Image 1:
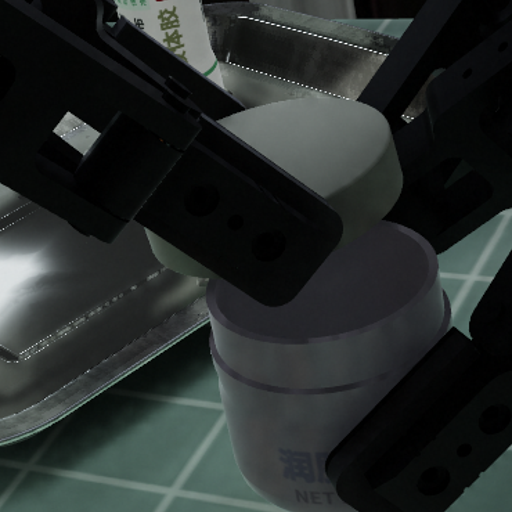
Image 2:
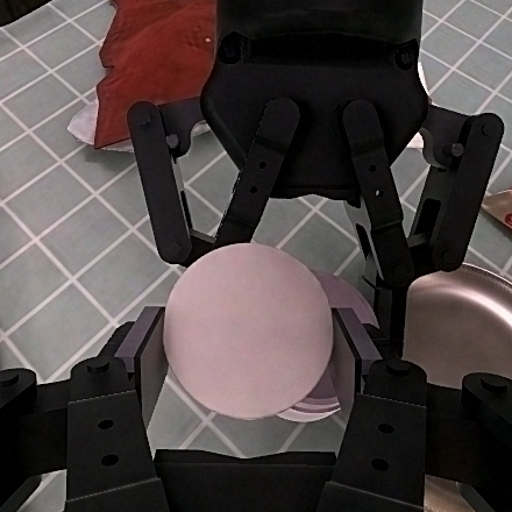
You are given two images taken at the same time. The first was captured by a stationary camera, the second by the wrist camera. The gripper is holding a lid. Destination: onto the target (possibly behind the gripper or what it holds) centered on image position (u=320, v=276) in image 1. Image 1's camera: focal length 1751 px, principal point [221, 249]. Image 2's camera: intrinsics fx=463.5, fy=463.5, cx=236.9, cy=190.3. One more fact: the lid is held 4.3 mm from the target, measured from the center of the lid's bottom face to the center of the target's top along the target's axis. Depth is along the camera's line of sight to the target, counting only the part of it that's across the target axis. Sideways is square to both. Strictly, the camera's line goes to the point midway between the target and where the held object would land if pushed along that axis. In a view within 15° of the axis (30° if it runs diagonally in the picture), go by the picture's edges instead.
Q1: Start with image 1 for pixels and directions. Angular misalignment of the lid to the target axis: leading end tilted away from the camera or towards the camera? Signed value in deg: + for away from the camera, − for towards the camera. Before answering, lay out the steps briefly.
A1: If it were straight, the lid would be seen about 61° from end-on
It's seen about 64° from end-on
Its rear end leans 64 - 61 = 3° away from the camera, so its leading end points towards the camera
Answer: -3
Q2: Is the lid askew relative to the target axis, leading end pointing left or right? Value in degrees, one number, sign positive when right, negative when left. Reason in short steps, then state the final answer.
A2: Leading end at [275, 208]
10 mm back along its center line: [262, 165]
If it were straight, that would be at [267, 165]
The difference has a component of 4.6 px left
At about 5.02 px/mm, that's 4.6 / 5.02 = 0.9 mm
Its rear end leans asin(0.9 / 10) = 5° that way, so its leading end points right
Answer: 5
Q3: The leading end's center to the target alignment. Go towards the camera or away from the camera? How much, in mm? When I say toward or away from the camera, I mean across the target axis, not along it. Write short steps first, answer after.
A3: Image 1: leading end at [275, 208], target at [320, 276]
Image 2: leading end at [248, 330], target at [314, 332]
Let g be the gap along the axis, d the offset away from image 1's camera, and s the offset to the right in image 1
s ≈ -6.1 mm
In image 1 it looks 15.2 mm out along the axis: 0.85 g + 0.53 d + 0.01 s = 15.2
In image 2 it looks -17.5 mm across the axis (right is positive): -0.91 d - 0.41 s = -17.5
Solving: g = 4.2 mm, d = 22.0 mm
Answer: towards, 22.0 mm
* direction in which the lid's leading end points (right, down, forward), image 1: [0.28, 0.84, 0.46]
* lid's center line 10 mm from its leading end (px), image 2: [247, 324]
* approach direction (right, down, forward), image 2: [-0.04, 0.52, 0.85]
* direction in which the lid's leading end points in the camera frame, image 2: [0.03, 0.45, 0.89]
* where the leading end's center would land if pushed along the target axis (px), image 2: [247, 333]
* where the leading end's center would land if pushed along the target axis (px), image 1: [279, 226]
